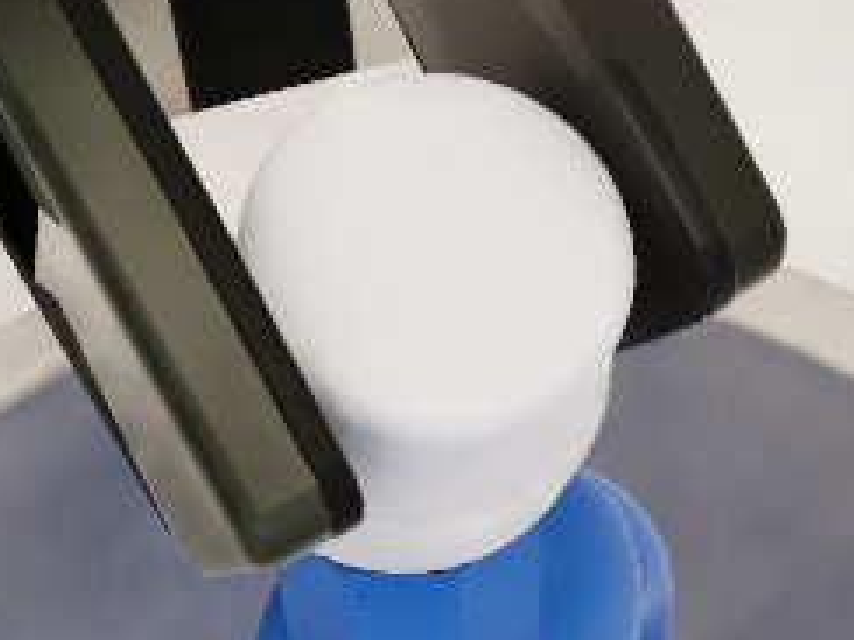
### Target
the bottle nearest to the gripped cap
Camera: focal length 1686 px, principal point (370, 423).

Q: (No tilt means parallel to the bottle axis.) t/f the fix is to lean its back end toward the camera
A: false
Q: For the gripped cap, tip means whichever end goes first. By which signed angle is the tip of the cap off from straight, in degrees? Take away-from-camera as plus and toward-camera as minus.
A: +23°
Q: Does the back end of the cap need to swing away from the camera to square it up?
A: Yes
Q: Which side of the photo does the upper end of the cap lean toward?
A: The right.
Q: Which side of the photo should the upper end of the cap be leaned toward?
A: The left.
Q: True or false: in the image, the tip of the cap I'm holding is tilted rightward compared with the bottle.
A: False
